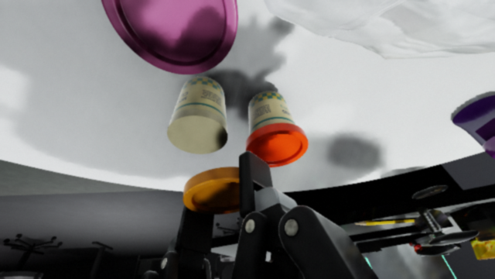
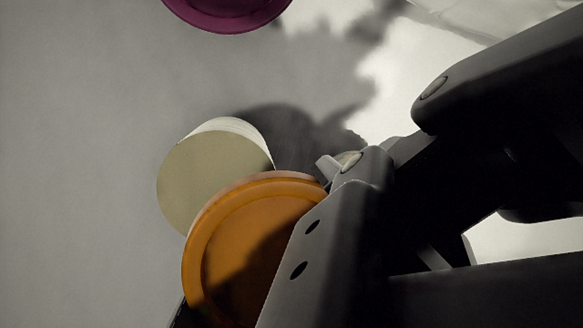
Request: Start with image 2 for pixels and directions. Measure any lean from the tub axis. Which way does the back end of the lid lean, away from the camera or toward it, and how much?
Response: Toward the camera, 2 degrees.
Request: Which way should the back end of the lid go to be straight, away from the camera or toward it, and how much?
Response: Away from the camera, 2 degrees.
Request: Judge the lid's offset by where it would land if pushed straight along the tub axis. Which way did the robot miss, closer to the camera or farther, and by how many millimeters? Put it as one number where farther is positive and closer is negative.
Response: +6 mm
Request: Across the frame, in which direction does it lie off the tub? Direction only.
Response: right
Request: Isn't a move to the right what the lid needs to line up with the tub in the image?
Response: No
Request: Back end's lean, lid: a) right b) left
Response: a
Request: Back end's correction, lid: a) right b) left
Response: b
